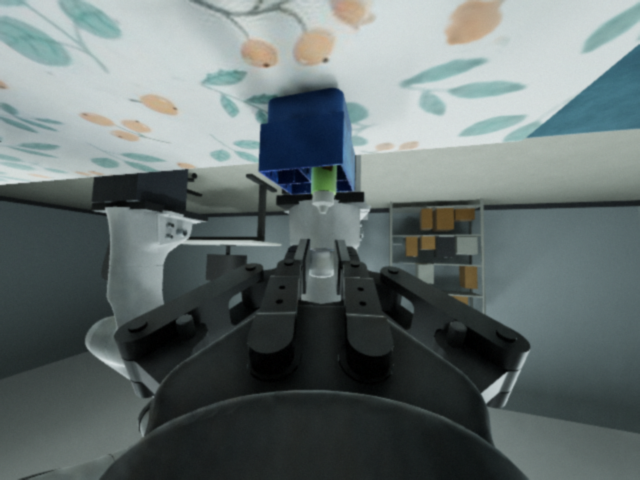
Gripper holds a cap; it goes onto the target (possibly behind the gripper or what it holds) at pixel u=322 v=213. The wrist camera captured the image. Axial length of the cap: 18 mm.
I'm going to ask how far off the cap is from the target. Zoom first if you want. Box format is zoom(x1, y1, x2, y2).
zoom(260, 190, 360, 290)
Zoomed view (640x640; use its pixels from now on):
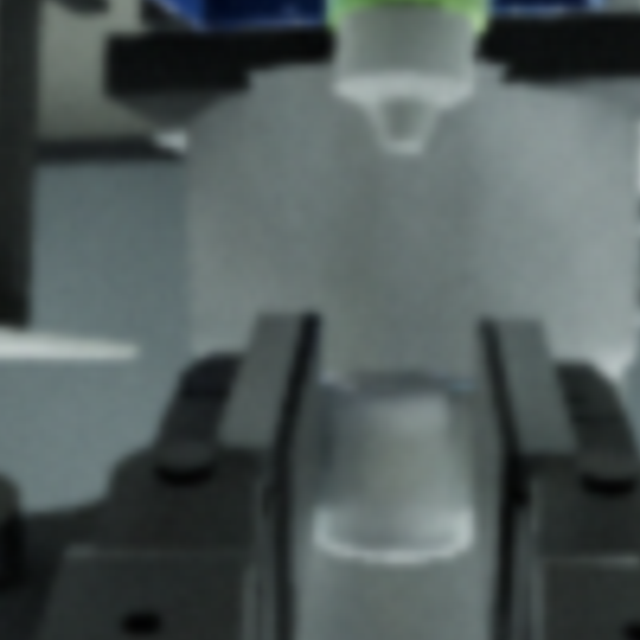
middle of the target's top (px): x=402, y=147
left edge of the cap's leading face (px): x=316, y=378
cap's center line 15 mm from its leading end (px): x=393, y=512
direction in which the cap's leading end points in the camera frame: [0.02, -1.00, -0.09]
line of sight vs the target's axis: 79°
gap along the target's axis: 25.5 mm
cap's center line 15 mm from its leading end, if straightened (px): x=393, y=515
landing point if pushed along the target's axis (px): x=402, y=153
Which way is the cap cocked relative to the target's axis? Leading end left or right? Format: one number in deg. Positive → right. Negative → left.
0
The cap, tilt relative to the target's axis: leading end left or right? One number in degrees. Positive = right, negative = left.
0
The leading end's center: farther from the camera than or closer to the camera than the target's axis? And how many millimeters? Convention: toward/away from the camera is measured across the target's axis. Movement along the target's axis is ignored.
Can't tell exactly from this view: probably between 1.0 mm closer and 15.0 mm farther. A closer look or another angle would help.
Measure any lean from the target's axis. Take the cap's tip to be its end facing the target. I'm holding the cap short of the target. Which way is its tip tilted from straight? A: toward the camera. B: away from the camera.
A
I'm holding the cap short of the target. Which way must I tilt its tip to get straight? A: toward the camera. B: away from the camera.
B
